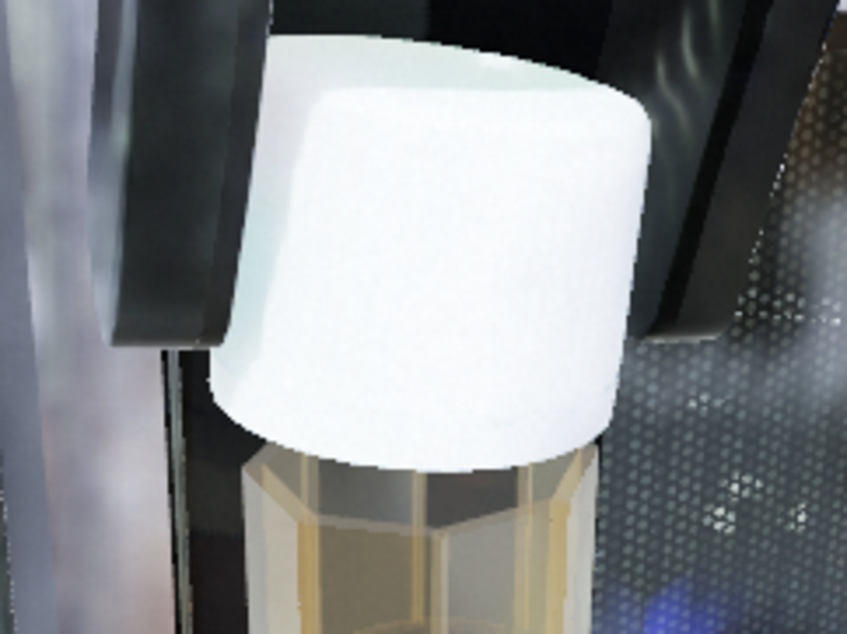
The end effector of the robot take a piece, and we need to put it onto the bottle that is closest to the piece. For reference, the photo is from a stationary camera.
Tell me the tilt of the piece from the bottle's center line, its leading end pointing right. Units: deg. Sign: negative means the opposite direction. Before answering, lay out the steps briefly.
Leading end at (420, 388)
20 mm back along its center line: (449, 138)
If it were straight, that would be at (421, 136)
The difference has a component of 28.2 px right
At about 14.22 px/mm, that's 28.2 / 14.22 = 2.0 mm
Its back end leans asin(2.0 / 20) = 6° that way, so its leading end points left
Answer: -6
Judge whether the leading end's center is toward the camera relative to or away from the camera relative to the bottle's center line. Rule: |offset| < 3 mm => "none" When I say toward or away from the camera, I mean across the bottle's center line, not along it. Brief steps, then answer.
Leading end at (420, 388), bottle at (427, 455)
Gap along the axis ≈ 3.9 mm
Pushed straight on, it lands at (420, 434)
Its miss has a component of 21.8 px away from the camera
Scale that way ≈ 5.52 px/mm
Offset = 21.8 / 5.52 = 3.9 mm
Answer: Away
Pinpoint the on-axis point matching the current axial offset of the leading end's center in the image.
(428, 408)
